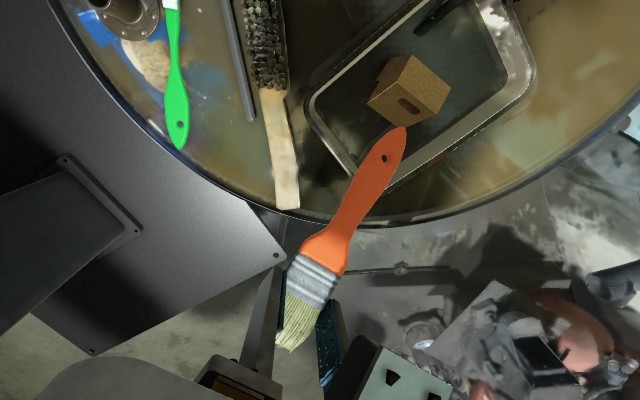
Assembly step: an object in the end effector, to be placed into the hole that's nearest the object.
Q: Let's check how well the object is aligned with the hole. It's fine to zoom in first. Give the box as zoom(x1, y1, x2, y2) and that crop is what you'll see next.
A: zoom(340, 90, 470, 220)
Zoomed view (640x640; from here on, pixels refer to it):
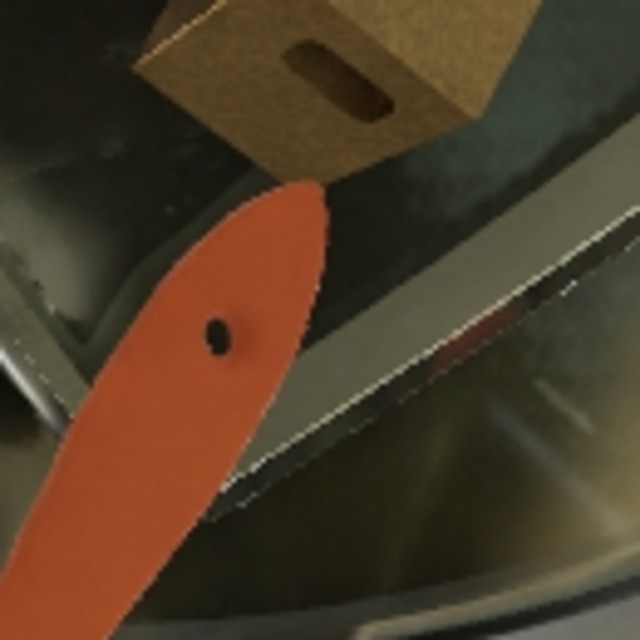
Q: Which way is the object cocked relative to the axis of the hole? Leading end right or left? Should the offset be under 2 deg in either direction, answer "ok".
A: Right
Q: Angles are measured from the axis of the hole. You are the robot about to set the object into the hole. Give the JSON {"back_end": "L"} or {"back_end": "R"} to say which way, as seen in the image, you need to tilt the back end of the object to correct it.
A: {"back_end": "R"}
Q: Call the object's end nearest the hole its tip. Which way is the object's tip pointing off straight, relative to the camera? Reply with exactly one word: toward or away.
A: toward
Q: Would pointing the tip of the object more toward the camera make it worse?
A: Yes
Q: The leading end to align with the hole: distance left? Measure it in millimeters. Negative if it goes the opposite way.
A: 4
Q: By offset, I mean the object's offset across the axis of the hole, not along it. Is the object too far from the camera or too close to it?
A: Too close to the camera, by 2 mm.
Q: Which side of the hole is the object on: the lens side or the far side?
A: the lens side
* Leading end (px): (309, 187)
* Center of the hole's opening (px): (338, 82)
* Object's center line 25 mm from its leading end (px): (221, 331)
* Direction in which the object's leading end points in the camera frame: [0.53, -0.84, 0.10]
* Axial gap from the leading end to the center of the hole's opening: 18 mm
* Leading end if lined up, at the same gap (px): (283, 181)
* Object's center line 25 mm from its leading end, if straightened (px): (229, 332)
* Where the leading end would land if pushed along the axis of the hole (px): (364, 86)
